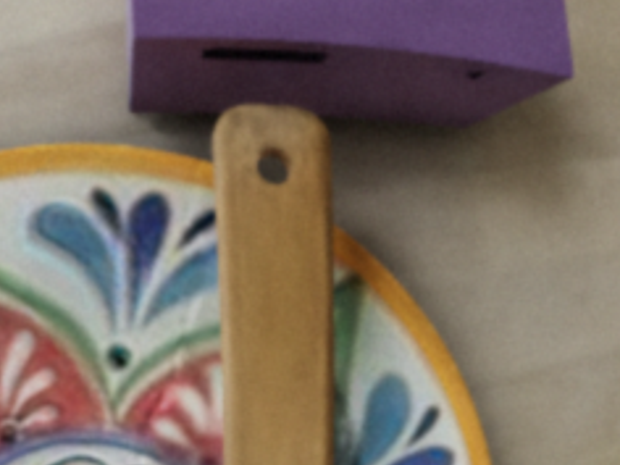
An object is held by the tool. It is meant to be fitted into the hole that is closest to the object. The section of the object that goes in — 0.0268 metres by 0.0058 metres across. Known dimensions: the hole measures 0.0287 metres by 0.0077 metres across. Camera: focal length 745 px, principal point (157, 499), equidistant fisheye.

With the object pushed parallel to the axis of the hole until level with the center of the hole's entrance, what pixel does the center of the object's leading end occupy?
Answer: (267, 58)
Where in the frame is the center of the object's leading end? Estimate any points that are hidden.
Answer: (270, 109)
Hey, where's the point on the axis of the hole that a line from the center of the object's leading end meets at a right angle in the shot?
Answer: (268, 106)
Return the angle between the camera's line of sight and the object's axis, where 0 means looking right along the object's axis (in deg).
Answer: 66
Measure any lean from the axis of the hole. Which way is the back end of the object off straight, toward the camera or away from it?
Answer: Toward the camera, by 8°.
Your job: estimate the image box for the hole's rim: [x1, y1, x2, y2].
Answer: [200, 47, 330, 63]
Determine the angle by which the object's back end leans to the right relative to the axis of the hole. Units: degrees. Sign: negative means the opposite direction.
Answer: -1
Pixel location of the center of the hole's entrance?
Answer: (265, 55)
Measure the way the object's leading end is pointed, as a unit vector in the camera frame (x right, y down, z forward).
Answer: [0.00, -0.99, -0.10]
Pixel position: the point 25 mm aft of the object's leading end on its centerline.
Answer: (273, 210)
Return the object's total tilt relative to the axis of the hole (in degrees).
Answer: 8
